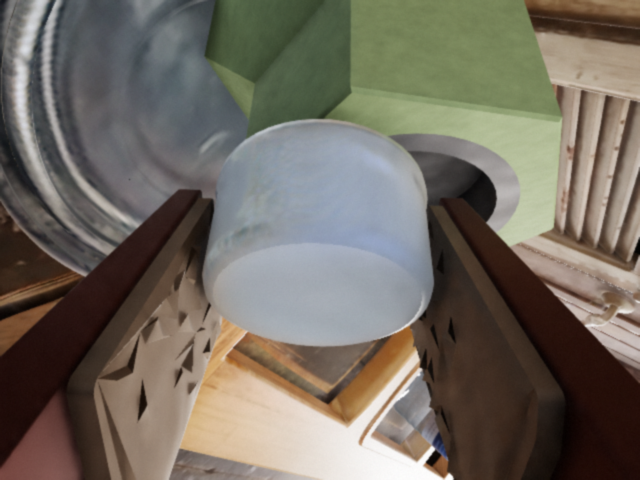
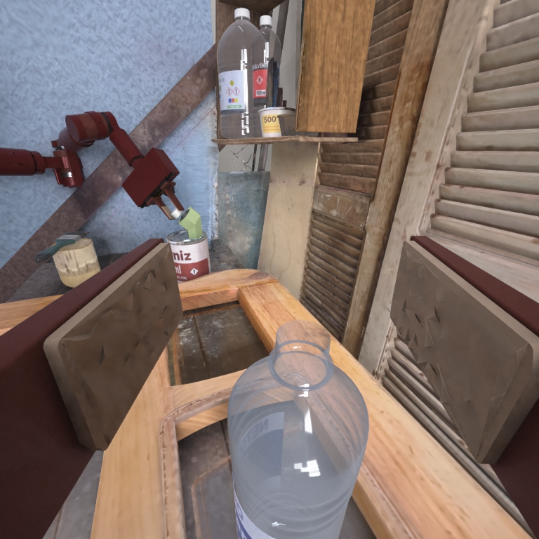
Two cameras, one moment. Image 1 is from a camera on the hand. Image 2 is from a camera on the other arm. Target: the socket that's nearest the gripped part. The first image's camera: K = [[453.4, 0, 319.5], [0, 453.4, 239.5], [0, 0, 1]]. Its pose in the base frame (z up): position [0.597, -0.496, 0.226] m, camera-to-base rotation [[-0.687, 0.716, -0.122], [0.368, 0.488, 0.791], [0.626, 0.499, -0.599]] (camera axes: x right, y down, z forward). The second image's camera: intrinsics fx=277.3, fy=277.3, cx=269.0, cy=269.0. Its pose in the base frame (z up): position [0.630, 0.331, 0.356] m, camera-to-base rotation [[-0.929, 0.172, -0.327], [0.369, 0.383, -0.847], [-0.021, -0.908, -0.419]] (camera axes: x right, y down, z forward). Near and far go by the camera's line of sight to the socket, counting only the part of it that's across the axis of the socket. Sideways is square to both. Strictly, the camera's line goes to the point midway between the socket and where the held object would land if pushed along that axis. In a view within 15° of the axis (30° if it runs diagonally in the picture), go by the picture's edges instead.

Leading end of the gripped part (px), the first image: [321, 202]
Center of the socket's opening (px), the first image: [401, 212]
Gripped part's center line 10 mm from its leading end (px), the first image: [319, 256]
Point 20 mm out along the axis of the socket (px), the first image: [408, 315]
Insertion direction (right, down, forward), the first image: [0.04, -0.86, 0.51]
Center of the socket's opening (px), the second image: [184, 215]
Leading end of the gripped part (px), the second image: [179, 214]
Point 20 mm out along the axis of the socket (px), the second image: [178, 210]
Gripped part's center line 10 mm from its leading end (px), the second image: [176, 212]
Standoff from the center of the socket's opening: 7 mm
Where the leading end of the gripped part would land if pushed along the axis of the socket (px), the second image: [181, 216]
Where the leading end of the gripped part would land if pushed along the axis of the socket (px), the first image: [322, 165]
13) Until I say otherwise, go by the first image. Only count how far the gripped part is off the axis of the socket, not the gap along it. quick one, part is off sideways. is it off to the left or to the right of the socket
to the left
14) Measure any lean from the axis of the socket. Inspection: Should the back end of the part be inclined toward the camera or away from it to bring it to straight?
The back end should be inclined 6° away from the camera.
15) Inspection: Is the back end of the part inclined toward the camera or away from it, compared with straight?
The back end is inclined 6° toward the camera.
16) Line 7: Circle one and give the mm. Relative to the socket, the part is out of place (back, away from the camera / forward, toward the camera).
Forward, toward the camera, 14 mm
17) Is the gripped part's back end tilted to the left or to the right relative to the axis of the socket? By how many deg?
1° right
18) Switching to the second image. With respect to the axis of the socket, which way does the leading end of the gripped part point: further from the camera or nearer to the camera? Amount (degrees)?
5° nearer
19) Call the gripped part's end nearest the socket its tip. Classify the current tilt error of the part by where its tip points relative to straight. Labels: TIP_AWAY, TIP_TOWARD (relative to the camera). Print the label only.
TIP_TOWARD
